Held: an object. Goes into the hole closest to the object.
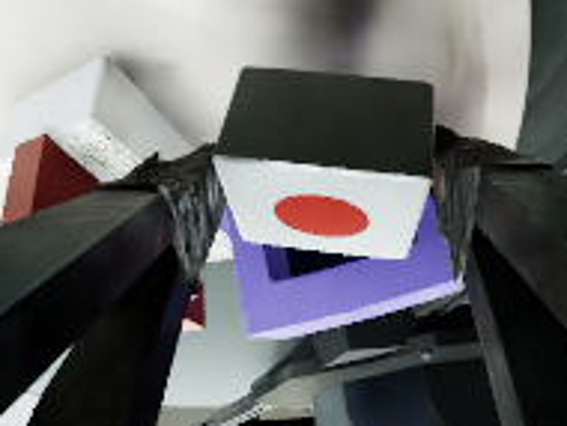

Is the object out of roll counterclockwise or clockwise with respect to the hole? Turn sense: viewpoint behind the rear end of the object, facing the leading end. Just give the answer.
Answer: Clockwise
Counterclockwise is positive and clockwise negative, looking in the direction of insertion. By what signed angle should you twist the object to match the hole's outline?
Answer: +20°
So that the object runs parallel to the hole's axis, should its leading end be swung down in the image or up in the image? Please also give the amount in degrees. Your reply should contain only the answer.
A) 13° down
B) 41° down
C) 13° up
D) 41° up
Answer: C
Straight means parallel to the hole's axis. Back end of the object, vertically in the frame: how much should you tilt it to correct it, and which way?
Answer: 13°, down
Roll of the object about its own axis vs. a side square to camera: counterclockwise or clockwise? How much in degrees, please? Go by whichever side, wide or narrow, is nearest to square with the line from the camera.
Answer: Clockwise, 11°
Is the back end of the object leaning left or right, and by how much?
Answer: Right, 11°
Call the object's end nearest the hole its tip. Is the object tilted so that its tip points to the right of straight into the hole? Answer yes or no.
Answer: no
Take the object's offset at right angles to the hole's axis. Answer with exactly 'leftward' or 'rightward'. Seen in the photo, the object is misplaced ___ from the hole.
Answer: rightward
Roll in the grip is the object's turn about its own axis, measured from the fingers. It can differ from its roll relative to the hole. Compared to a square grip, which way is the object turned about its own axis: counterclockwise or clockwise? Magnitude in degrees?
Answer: Clockwise, 8°
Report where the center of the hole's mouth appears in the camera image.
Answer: (332, 224)
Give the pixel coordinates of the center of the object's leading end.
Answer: (329, 212)
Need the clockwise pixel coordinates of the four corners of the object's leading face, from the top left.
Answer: (260, 167), (412, 182), (406, 261), (241, 241)
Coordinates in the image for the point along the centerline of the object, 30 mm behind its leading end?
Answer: (324, 138)
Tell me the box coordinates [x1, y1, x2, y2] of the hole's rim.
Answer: [254, 162, 418, 284]
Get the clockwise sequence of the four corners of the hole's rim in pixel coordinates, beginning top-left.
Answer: (254, 205), (393, 162), (418, 242), (270, 284)
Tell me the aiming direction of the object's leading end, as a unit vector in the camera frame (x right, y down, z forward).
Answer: [0.07, 0.65, 0.76]
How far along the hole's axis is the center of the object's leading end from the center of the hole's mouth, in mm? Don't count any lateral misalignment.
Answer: Unclear from this far: about 1 to 15 mm. A closer look would settle it.
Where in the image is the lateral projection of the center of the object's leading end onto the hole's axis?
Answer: (321, 212)
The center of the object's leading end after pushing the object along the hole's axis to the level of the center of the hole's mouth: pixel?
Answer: (340, 223)
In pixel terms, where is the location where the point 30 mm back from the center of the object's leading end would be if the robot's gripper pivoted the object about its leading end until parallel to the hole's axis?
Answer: (292, 173)
